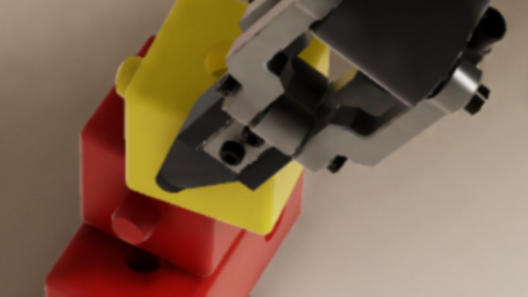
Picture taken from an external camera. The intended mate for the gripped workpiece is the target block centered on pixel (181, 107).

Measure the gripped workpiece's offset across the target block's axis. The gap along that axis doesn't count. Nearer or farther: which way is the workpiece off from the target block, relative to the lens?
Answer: Nearer

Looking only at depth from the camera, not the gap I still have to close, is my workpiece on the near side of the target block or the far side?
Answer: It's on the near side.

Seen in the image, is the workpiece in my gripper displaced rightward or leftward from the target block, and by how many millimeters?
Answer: Rightward, 10 mm

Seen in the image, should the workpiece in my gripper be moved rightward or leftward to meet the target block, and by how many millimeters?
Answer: Leftward, 10 mm

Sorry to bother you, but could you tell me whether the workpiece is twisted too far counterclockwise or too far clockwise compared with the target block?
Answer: Counterclockwise

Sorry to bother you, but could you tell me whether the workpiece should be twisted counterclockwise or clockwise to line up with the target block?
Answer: Clockwise

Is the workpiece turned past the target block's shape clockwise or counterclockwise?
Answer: counterclockwise
